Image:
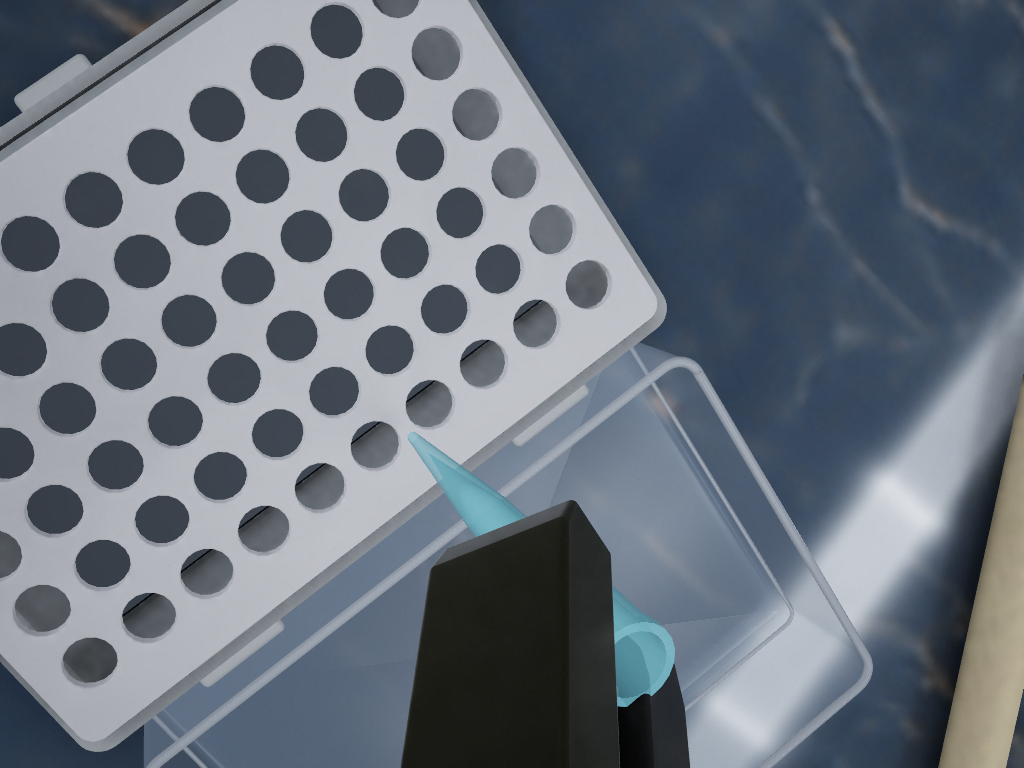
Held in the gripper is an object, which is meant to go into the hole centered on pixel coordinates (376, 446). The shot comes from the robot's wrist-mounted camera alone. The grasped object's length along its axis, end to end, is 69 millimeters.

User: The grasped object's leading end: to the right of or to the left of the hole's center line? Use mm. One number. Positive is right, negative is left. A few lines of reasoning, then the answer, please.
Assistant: Leading end at (412, 436), hole at (376, 446)
Gap along the axis ≈ 3.4 mm
Pushed straight in, it lands at (408, 432)
Its miss has a component of 32.4 px right
Scale that way ≈ 6.42 px/mm
Offset = 32.4 / 6.42 = 5.0 mm
Answer: 5.0
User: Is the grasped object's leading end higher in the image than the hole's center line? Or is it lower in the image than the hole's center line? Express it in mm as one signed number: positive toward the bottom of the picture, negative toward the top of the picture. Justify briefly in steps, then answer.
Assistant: Leading end at (412, 436), hole at (376, 446)
Gap along the axis ≈ 3.4 mm
Pushed straight in, it lands at (408, 432)
Its miss has a component of 12.0 px toward the top of the picture
Scale that way ≈ 6.35 px/mm
Offset = 12.0 / 6.35 = 1.9 mm
Answer: -1.9
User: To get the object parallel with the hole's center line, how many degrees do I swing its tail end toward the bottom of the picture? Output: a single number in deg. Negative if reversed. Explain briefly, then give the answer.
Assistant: Leading end at (412, 436)
50 mm back along its center line: (553, 579)
If it were straight, that would be at (502, 527)
The difference has a component of 58.9 px toward the bottom of the picture
At about 8.57 px/mm, that's 58.9 / 8.57 = 6.9 mm
Its tail end leans asin(6.9 / 50) = 8° that way, so its leading end points toward the top of the picture
Answer: -8
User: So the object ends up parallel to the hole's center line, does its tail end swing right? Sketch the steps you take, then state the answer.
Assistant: Leading end at (412, 436)
50 mm back along its center line: (553, 579)
If it were straight, that would be at (502, 527)
The difference has a component of 53.8 px right
At about 8.55 px/mm, that's 53.8 / 8.55 = 6.3 mm
Its tail end leans asin(6.3 / 50) = 7° that way, so its leading end points left
Answer: No
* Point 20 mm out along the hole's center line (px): (400, 476)
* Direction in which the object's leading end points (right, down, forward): [-0.40, -0.28, 0.87]
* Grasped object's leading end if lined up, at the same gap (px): (379, 450)
